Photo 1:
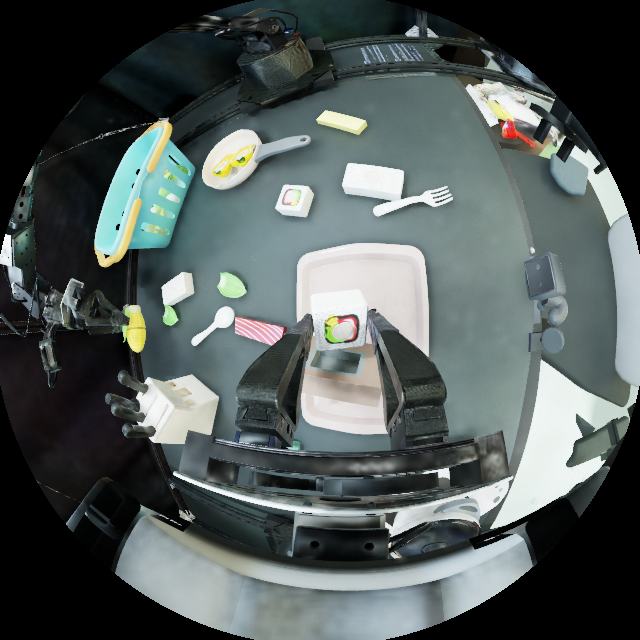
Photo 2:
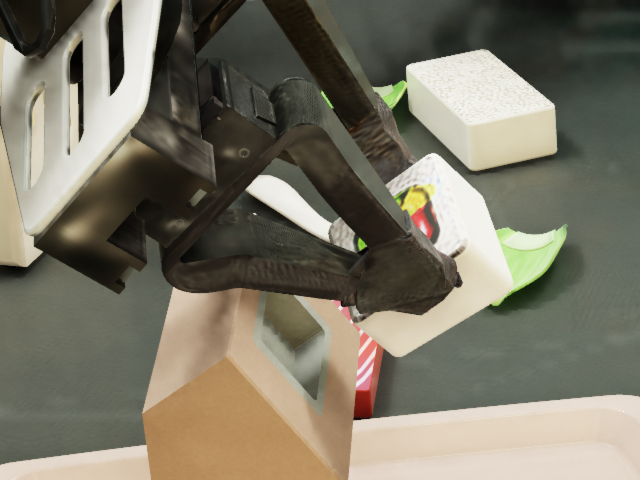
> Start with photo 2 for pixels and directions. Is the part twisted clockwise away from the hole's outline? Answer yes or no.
No
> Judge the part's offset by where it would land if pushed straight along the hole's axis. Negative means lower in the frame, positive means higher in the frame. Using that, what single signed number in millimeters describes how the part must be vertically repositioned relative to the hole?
+0.8 mm
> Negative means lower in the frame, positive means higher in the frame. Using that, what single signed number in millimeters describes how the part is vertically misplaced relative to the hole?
-0.8 mm
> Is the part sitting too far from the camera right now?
No
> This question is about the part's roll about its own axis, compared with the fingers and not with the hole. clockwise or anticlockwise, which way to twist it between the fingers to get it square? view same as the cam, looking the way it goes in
clockwise
